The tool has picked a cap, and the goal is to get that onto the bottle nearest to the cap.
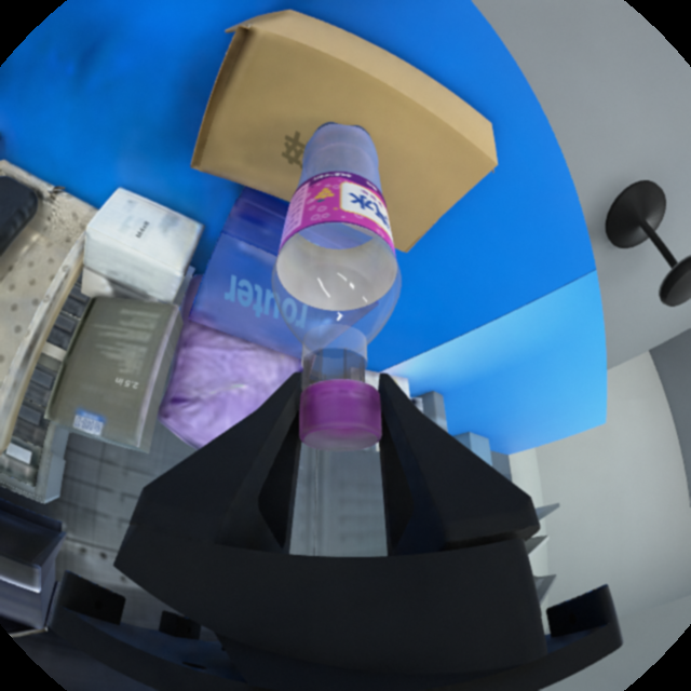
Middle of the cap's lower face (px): x=340, y=398
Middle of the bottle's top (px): x=333, y=393
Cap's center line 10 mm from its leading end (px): x=340, y=422
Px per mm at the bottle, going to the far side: 1.0
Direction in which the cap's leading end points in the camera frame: [-0.02, -0.81, 0.59]
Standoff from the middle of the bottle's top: 1 mm
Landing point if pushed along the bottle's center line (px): x=340, y=394

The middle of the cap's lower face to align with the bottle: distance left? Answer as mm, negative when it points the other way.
2

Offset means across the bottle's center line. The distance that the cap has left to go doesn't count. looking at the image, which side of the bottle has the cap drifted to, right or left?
right
